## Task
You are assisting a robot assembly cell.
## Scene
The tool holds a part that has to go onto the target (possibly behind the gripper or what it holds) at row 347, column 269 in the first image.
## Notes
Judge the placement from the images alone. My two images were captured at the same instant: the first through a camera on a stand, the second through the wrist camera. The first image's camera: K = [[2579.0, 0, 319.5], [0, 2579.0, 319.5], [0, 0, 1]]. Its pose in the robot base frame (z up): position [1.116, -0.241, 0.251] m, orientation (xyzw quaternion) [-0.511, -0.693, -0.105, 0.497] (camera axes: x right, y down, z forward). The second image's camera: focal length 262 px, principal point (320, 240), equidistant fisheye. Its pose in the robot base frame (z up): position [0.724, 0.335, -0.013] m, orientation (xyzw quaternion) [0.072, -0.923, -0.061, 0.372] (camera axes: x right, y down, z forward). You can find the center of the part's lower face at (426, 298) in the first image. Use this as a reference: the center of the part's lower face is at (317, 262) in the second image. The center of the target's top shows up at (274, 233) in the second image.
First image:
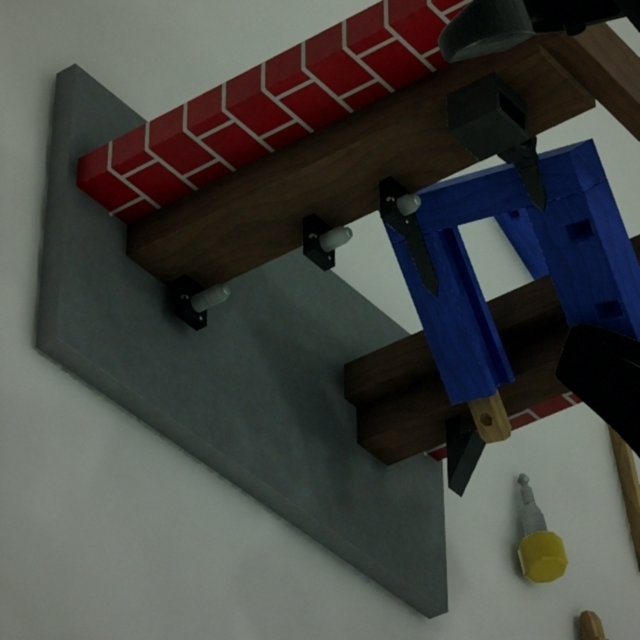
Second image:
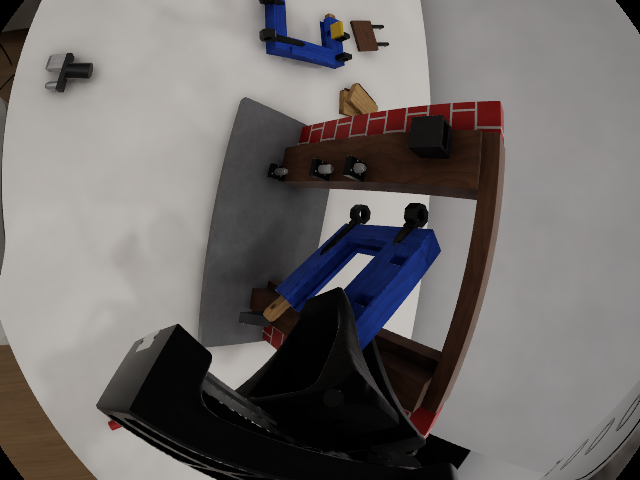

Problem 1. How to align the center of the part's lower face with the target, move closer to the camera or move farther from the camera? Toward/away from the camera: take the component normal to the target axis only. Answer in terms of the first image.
Closer
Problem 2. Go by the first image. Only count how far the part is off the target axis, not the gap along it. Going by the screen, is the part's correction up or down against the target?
The correction is up on the screen.
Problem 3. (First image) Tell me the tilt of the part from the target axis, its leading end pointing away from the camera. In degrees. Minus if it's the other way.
11
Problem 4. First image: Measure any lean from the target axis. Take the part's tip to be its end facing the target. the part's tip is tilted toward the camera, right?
no
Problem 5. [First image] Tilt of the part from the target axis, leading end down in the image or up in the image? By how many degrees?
8 deg up
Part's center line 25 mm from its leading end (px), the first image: (482, 284)
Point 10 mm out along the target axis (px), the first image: (291, 337)
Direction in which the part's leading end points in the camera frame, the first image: [-0.74, 0.19, 0.64]
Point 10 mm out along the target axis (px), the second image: (280, 235)
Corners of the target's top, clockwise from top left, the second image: (245, 96), (339, 141), (301, 335), (200, 348)
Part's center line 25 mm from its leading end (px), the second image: (336, 268)
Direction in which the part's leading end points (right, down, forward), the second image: [-0.50, -0.09, 0.86]
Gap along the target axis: 59.1 mm
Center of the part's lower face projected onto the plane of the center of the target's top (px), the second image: (273, 247)
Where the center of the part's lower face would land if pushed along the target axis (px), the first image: (291, 359)
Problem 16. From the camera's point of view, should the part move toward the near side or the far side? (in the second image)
Toward the near side.
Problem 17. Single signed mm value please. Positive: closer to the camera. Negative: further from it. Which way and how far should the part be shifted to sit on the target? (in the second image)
4.1
